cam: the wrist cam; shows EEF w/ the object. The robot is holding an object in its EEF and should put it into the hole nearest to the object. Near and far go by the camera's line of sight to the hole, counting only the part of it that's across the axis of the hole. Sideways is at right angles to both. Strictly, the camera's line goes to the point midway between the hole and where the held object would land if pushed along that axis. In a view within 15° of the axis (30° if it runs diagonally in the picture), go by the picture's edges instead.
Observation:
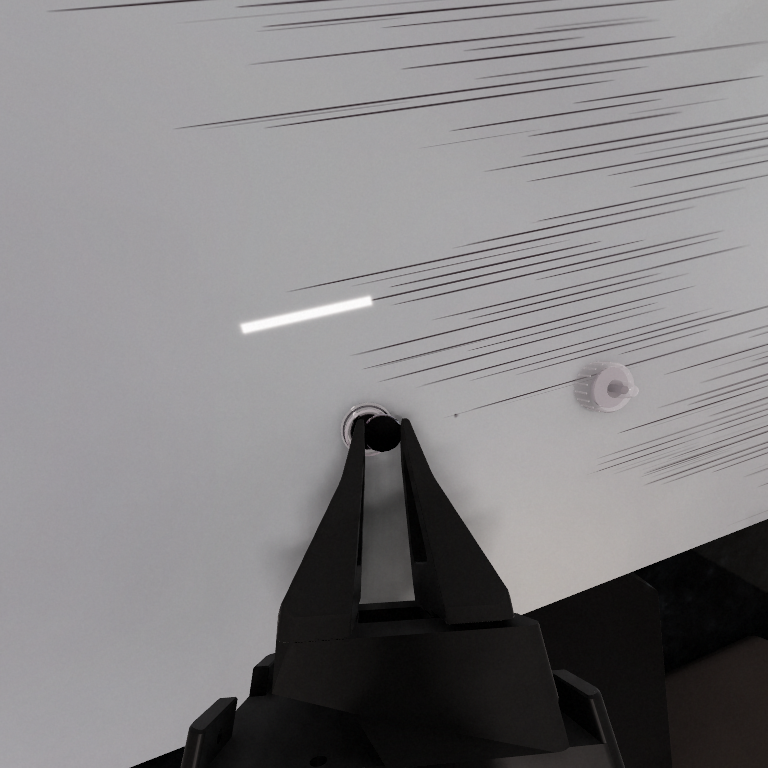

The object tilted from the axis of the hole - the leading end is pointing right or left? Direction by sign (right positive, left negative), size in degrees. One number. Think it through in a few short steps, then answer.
Leading end at (382, 431)
10 mm back along its center line: (383, 439)
If it were straight, that would be at (385, 437)
The difference has a component of 2.4 px left
At about 2.07 px/mm, that's 2.4 / 2.07 = 1.2 mm
Its back end leans asin(1.2 / 10) = 7° that way, so its leading end points right
Answer: +7
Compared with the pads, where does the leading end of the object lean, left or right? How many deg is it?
Unclear from this view: somewhere between 20 deg left and 18 deg right. A closer look or another angle would help.
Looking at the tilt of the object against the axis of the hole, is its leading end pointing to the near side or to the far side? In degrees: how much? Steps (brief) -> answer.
Leading end at (382, 431)
10 mm back along its center line: (383, 439)
If it were straight, that would be at (385, 437)
The difference has a component of 0.3 px to the far side
At about 1.96 px/mm, that's 0.3 / 1.96 = 0.2 mm
Its back end leans asin(0.2 / 10) = 1° that way, so its leading end points to the near side
Answer: Near side, 1 deg
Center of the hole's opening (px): (369, 433)
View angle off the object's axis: 21 deg
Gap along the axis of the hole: 2.7 mm
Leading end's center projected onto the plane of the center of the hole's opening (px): (381, 430)
